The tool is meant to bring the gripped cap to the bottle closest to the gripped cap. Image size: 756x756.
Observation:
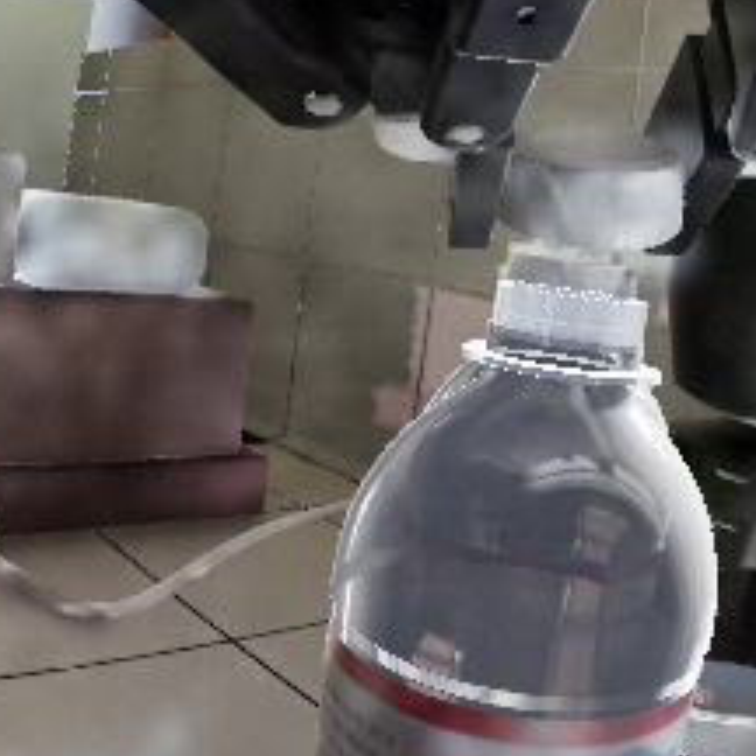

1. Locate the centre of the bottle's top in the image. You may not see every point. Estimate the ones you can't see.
[571, 291]
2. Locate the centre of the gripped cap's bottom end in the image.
[585, 215]
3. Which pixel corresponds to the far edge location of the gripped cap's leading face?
[588, 187]
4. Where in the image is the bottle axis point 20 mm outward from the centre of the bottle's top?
[589, 165]
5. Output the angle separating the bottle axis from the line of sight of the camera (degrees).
87
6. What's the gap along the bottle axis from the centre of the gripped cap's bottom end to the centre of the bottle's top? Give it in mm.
12.1 mm
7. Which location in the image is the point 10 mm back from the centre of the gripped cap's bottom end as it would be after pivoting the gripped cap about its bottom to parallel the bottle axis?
[593, 152]
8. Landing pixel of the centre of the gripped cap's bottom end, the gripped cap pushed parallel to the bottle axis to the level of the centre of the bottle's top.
[574, 292]
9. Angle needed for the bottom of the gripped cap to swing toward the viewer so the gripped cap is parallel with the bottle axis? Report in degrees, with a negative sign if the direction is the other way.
21
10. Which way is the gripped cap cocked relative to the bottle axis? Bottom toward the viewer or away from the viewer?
Away
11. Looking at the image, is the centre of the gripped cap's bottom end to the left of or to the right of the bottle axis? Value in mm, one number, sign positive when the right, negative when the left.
0.5
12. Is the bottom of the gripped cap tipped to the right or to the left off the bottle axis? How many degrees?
2° right
